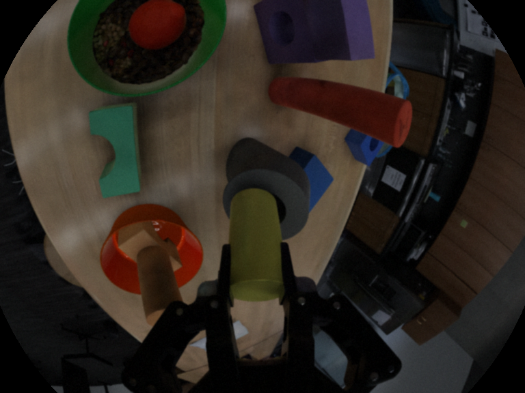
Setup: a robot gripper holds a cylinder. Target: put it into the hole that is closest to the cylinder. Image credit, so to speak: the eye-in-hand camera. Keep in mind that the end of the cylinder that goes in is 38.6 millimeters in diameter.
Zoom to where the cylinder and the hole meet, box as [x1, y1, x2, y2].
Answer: [160, 120, 390, 350]
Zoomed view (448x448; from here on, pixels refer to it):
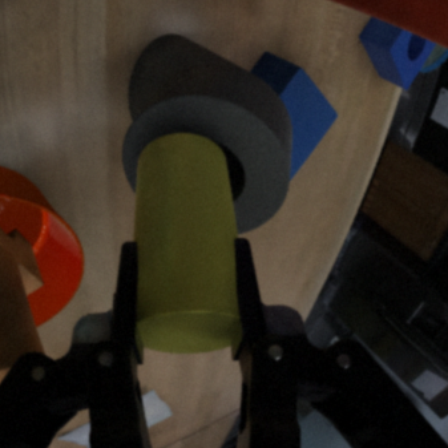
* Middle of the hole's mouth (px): [202, 175]
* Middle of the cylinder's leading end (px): [182, 166]
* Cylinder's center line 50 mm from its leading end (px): [186, 269]
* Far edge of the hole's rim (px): [188, 204]
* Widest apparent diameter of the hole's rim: 87 px
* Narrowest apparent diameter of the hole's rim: 68 px
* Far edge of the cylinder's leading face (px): [170, 194]
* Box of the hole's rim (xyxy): [161, 137, 245, 208]
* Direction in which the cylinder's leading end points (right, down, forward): [-0.06, -0.68, 0.73]
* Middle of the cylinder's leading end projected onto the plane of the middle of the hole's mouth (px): [186, 156]
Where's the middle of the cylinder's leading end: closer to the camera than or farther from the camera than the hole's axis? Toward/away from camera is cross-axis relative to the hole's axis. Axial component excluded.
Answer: Closer
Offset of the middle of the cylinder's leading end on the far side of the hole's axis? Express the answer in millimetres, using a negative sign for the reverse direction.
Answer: -6
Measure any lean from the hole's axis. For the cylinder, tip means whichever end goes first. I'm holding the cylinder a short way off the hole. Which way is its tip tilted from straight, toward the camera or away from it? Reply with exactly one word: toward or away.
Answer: toward
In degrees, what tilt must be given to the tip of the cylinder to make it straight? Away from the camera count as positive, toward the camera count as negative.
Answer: +4°
